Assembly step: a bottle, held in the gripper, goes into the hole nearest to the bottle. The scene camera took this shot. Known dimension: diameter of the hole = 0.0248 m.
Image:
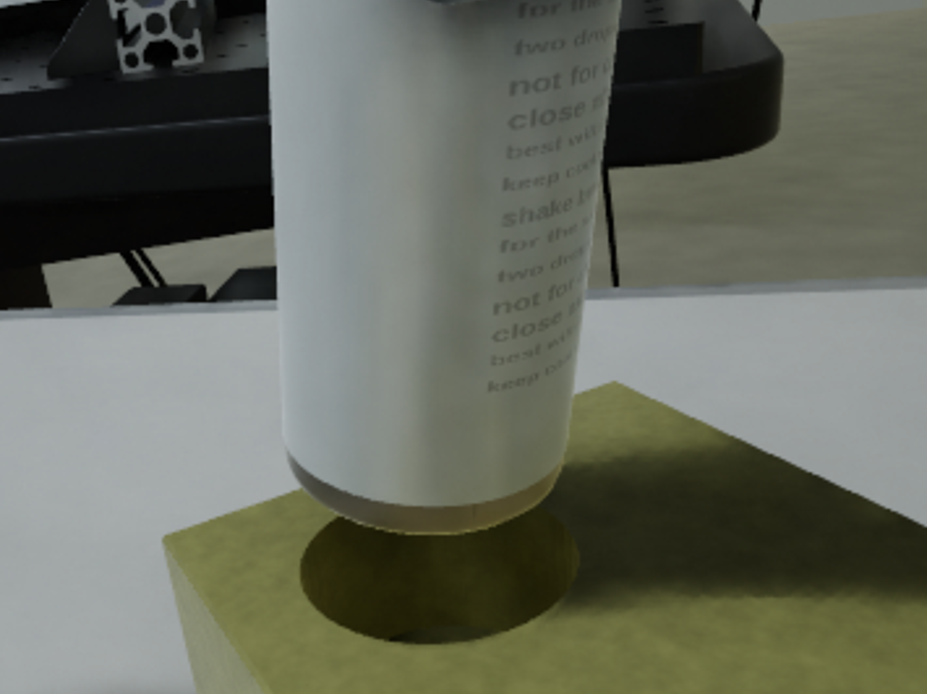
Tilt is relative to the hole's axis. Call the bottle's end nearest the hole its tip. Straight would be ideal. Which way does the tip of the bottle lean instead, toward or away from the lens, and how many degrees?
Away from the lens, 4.4°
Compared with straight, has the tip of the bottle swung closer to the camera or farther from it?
farther
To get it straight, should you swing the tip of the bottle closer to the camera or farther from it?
closer
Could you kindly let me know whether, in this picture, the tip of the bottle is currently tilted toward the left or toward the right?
The tip is tilted toward the left.
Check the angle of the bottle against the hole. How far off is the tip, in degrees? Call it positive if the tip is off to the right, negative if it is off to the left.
-6.7°
